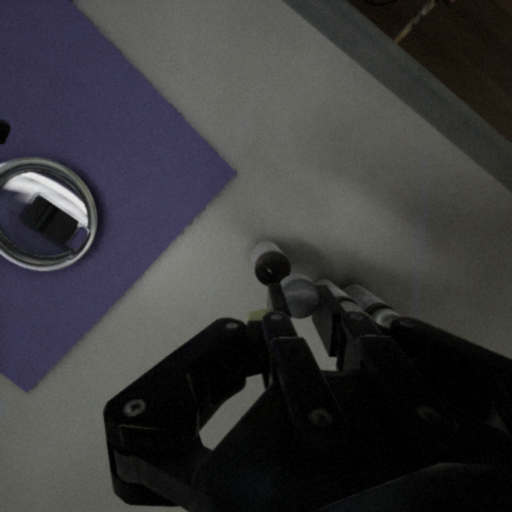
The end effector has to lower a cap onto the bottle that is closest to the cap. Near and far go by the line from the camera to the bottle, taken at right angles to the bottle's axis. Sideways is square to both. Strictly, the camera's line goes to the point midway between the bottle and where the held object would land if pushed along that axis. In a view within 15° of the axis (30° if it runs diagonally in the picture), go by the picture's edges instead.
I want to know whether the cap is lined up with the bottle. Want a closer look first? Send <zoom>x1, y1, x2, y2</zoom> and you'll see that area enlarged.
<zoom>230, 230, 330, 330</zoom>
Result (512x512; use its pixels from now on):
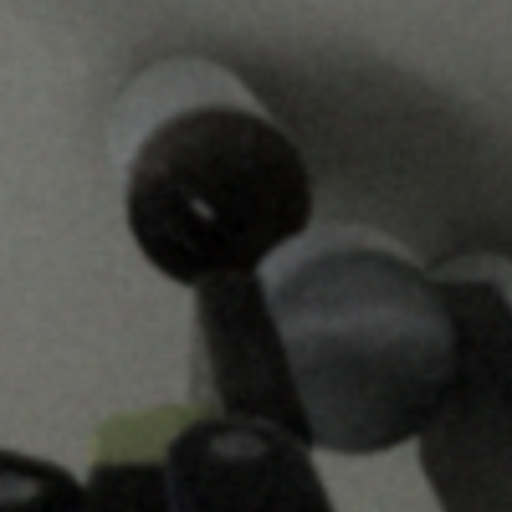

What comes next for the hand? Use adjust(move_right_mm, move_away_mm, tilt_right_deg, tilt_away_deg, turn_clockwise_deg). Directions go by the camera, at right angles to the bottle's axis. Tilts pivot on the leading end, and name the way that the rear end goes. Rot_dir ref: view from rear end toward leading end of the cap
adjust(-4.7, -9.3, 0, 1, 0)

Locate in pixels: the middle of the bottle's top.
(229, 218)

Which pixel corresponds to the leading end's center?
(337, 320)

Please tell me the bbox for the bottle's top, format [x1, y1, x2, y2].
[164, 153, 294, 282]

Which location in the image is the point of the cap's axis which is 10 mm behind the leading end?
(354, 347)

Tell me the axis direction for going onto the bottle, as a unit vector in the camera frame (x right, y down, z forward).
[-0.06, -0.17, 0.98]

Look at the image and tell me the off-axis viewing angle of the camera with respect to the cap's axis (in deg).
19°

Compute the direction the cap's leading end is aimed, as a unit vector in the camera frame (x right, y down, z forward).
[-0.06, -0.16, 0.99]

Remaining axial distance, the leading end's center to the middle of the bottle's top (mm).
Unclear when looking along the axis: about 21 to 42 mm. A side view would settle it.

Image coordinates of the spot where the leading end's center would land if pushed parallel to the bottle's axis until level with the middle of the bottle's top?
(299, 262)

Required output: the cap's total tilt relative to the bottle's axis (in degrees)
1°
